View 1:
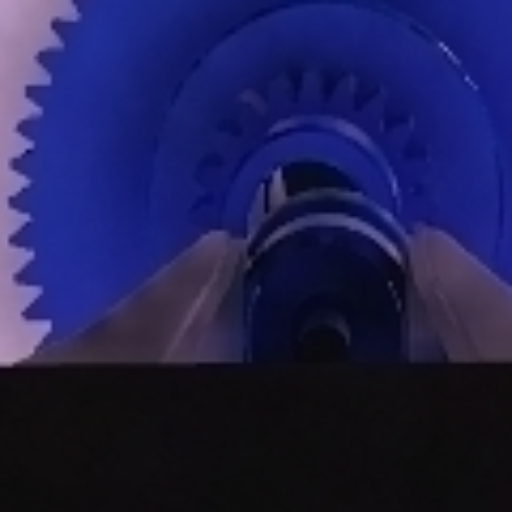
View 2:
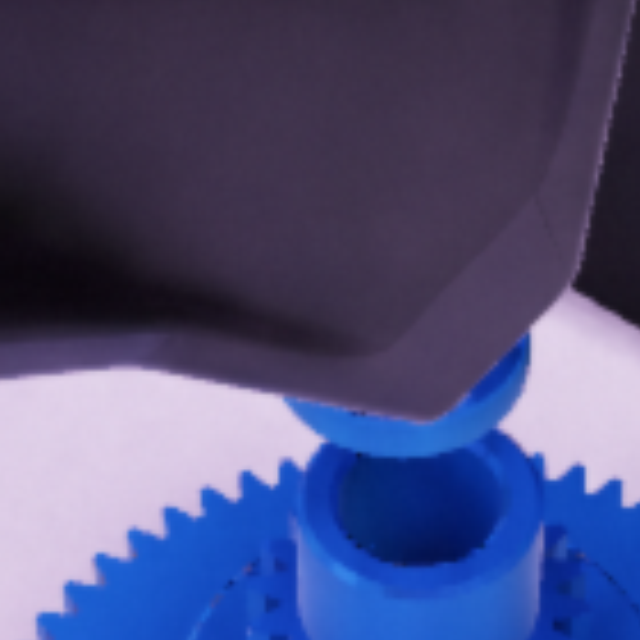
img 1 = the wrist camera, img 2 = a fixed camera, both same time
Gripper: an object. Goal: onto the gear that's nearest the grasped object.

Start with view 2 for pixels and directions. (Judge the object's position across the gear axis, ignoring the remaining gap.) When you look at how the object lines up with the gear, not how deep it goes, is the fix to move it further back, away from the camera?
Yes
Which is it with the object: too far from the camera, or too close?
Too close to the camera, 3.1 mm.
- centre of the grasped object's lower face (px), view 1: (328, 299)
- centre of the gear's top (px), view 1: (308, 229)
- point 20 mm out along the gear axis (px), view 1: (296, 268)
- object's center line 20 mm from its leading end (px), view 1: (324, 352)
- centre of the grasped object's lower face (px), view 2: (401, 363)
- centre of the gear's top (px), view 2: (420, 495)
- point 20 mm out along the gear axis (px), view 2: (423, 272)
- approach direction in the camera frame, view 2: [-0.08, 0.68, 0.73]
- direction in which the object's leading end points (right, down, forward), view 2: [-0.09, 0.67, 0.74]
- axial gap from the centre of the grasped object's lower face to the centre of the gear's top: 15.8 mm
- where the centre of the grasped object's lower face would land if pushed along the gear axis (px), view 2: (400, 535)
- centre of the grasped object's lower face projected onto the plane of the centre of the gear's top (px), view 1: (334, 265)
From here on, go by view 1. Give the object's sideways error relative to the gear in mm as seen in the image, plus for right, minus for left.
+2.2 mm
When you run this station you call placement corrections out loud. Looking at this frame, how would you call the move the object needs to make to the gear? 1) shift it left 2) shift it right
1
